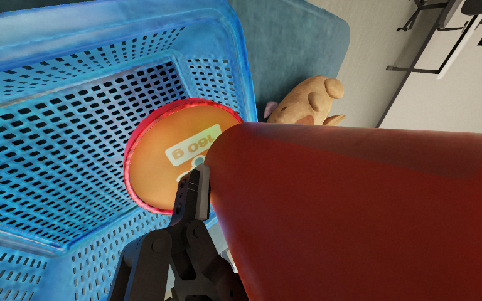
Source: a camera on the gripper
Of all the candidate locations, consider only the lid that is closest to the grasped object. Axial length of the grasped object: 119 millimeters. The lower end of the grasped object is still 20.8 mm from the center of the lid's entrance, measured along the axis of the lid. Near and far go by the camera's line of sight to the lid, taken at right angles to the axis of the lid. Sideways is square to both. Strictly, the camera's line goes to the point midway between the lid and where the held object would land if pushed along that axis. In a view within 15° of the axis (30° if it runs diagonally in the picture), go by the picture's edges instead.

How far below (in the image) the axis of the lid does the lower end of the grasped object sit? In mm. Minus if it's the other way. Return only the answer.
-28

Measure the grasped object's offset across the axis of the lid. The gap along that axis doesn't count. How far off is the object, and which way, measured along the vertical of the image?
28 mm toward the top

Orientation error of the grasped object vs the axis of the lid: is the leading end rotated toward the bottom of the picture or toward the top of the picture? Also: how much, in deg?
1.6 degrees down

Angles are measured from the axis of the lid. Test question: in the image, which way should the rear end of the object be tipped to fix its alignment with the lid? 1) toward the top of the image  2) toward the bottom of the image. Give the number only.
2

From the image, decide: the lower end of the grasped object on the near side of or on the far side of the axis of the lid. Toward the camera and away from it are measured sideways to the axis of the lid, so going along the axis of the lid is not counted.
Far side

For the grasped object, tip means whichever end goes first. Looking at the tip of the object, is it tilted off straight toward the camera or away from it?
Away
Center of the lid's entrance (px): x=202, y=165
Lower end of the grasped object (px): x=244, y=165
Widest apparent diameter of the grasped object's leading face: 88 px
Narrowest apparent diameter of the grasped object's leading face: 68 px
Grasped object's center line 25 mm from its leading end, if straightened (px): x=263, y=180
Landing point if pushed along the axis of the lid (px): x=232, y=155
